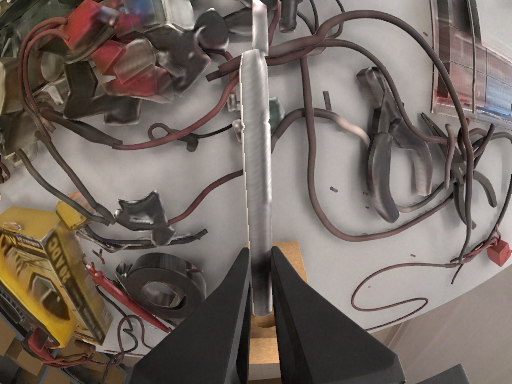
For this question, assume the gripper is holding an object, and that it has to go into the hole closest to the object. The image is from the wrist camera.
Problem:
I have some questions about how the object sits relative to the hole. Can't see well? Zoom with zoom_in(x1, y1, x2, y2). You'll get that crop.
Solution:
zoom_in(230, 250, 330, 350)
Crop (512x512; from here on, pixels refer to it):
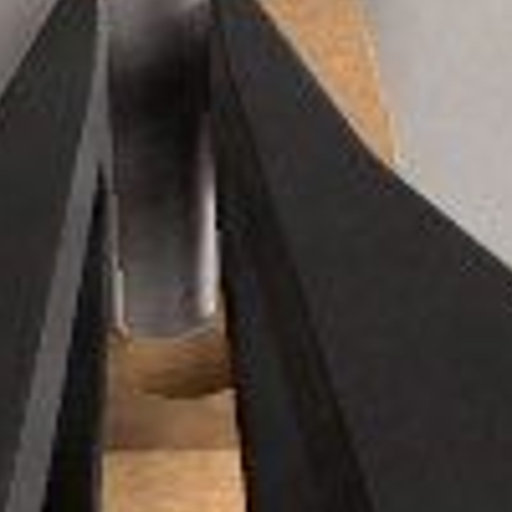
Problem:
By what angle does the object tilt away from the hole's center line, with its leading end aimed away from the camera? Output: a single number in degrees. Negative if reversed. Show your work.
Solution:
If it were straight, the object would be seen about 36° from end-on
It's seen about 38° from end-on
Its rear end leans 38 - 36 = 2° further from the camera, so its leading end points nearer to the camera
Answer: -2
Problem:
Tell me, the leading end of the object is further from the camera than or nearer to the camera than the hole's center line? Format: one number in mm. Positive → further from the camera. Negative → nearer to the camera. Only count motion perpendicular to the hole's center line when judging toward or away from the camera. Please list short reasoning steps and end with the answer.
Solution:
Leading end at (163, 328), hole at (183, 361)
Gap along the axis ≈ 2.3 mm
Pushed straight in, it lands at (163, 340)
Its miss has a component of 20.8 px further from the camera
Scale that way ≈ 7.2 px/mm
Offset = 20.8 / 7.2 = 2.9 mm
Answer: 2.9
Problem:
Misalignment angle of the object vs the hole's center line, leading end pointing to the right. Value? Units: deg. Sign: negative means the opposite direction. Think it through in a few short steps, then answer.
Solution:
Leading end at (163, 328)
30 mm back along its center line: (156, 132)
If it were straight, that would be at (159, 142)
The difference has a component of 2.7 px to the left
At about 10.76 px/mm, that's 2.7 / 10.76 = 0.3 mm
Its rear end leans asin(0.3 / 30) = 1° that way, so its leading end points to the right
Answer: 1
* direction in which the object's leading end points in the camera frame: [0.04, 0.92, 0.38]
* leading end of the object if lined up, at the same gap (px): (183, 349)
